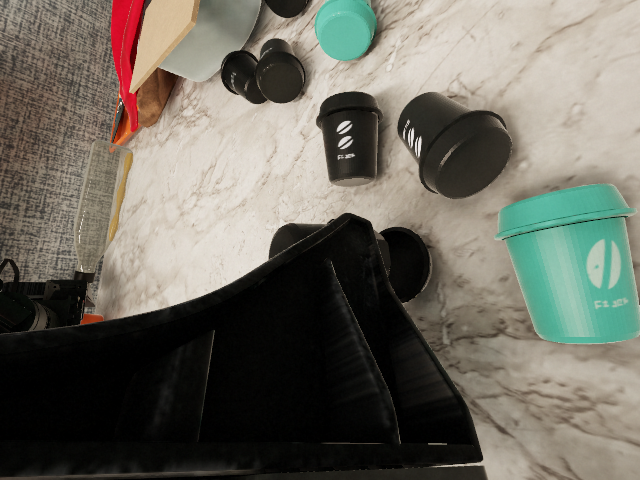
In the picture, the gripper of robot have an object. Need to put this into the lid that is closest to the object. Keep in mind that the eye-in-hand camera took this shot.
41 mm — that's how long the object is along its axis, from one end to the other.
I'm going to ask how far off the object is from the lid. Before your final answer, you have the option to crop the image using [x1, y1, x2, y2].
[310, 200, 470, 360]
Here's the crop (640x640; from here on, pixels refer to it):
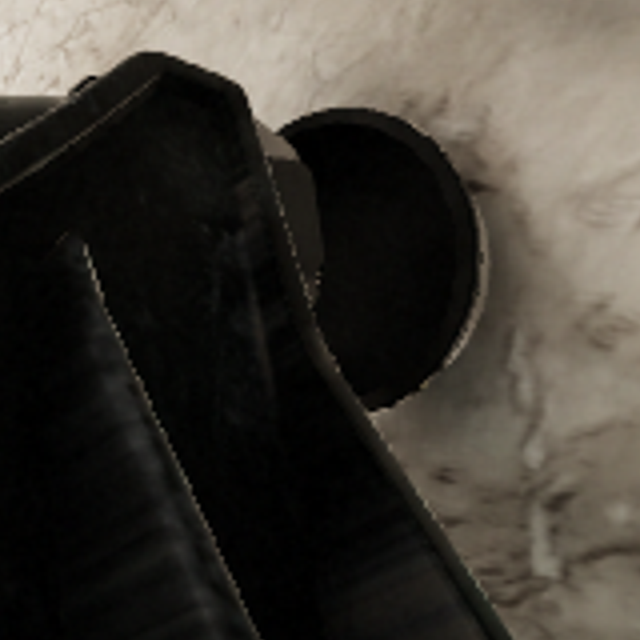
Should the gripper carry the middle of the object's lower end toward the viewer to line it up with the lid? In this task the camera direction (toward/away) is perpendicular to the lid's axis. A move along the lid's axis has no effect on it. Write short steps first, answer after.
Leading end at (219, 248), lid at (329, 259)
Gap along the axis ≈ 17.9 mm
Pushed straight in, it lands at (313, 265)
Its miss has a component of 13.8 px away from the viewer
Scale that way ≈ 7.25 px/mm
Offset = 13.8 / 7.25 = 1.9 mm
Final answer: Yes
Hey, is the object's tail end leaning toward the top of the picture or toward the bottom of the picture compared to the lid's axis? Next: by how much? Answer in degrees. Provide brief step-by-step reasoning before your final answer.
Leading end at (219, 248)
10 mm back along its center line: (149, 244)
If it were straight, that would be at (159, 237)
The difference has a component of 8.6 px toward the bottom of the picture
At about 9.68 px/mm, that's 8.6 / 9.68 = 0.9 mm
Its tail end leans asin(0.9 / 10) = 5° that way, so its leading end points toward the top of the picture
Final answer: Down, 5°
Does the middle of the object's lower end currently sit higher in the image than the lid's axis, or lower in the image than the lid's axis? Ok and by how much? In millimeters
Lower, 1.1 mm
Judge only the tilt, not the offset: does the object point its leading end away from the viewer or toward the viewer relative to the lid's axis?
Toward
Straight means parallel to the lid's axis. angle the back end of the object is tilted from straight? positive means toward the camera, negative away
-8°
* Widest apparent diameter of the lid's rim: 277 px
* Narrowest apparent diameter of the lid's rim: 236 px
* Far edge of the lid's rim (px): (220, 239)
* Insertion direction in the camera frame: [0.71, 0.16, 0.69]
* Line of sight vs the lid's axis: 34°
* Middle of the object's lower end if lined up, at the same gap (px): (235, 241)
